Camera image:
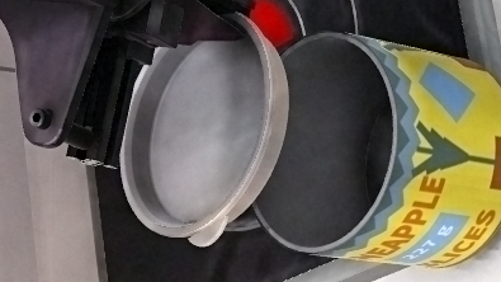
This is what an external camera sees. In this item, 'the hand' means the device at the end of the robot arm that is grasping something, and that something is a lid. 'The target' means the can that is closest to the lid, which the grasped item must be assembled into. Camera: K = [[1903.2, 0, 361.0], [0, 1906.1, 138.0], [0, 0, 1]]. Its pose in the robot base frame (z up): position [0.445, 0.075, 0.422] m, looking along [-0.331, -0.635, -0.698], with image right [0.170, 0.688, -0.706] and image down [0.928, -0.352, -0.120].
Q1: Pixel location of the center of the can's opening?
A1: [316, 141]
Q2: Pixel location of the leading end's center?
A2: [219, 129]
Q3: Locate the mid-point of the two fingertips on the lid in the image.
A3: [214, 20]
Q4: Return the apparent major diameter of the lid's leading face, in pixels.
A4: 209 px
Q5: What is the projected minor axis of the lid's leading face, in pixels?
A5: 126 px
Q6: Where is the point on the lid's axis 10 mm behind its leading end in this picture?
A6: [191, 120]
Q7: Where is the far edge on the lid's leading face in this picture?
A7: [158, 119]
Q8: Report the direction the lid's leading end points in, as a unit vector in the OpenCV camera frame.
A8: [0.71, 0.23, 0.66]
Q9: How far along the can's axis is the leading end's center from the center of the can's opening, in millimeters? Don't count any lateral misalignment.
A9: 21.2 mm
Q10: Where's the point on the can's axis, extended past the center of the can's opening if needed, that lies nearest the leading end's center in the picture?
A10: [260, 132]
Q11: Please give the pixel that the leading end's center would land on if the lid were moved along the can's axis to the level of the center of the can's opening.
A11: [275, 138]
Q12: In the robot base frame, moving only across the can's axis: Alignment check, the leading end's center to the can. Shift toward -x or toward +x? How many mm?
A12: +x, 7.1 mm
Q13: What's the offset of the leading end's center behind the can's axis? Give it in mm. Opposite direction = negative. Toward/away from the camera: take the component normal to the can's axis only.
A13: 17.4
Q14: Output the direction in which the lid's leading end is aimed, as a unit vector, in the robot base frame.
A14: [0.12, -0.01, -0.99]
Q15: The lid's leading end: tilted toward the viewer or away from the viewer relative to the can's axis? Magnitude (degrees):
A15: toward, 3°
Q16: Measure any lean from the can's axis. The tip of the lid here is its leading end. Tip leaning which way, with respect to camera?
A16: Toward the camera.
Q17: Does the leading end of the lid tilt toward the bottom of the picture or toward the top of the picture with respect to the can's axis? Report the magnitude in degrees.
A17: down, 6°
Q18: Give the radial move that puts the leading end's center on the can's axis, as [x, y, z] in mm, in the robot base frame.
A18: [7.1, 15.9, 0.0]
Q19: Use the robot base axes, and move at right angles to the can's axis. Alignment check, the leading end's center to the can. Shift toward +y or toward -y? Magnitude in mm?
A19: +y, 15.9 mm
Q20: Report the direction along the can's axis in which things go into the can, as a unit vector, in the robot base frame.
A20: [0.00, 0.00, -1.00]
